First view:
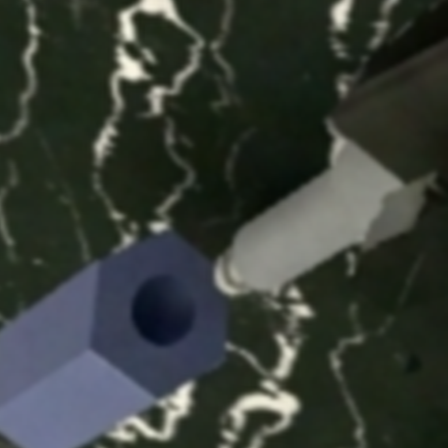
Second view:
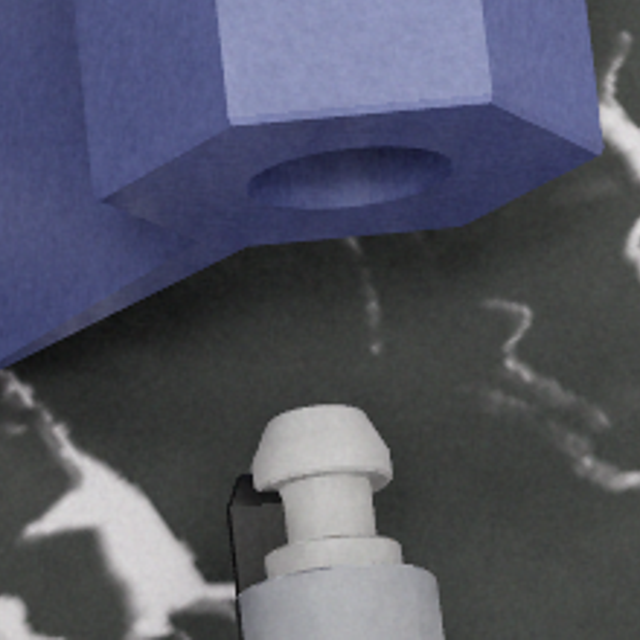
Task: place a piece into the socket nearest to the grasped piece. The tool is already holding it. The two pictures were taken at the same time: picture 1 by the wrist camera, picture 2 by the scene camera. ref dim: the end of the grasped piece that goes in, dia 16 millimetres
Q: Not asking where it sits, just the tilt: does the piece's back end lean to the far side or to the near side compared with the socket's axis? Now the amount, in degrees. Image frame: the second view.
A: 0.9° to the near side

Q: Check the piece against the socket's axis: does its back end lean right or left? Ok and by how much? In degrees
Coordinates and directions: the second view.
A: 0.4° right

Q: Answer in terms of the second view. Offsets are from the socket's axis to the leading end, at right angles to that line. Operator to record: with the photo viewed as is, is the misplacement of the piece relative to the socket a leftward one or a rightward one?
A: Leftward

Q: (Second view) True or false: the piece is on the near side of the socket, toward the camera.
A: False

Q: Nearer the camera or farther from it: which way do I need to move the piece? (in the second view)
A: Nearer the camera.
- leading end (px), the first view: (229, 276)
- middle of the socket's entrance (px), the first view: (164, 309)
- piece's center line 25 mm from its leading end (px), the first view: (288, 239)
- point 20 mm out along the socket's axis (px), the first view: (209, 280)
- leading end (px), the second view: (315, 417)
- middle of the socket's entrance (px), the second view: (350, 178)
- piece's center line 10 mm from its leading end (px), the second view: (329, 539)
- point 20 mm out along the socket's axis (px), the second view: (377, 421)
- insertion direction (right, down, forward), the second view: [-0.12, -0.94, 0.31]
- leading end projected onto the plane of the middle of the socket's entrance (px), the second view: (291, 201)
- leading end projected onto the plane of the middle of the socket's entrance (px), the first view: (189, 302)

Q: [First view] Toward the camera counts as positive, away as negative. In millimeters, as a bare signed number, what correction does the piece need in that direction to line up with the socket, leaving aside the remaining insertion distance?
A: 6.7

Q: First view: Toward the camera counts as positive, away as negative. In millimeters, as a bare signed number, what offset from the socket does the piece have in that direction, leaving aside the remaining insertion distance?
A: -6.7
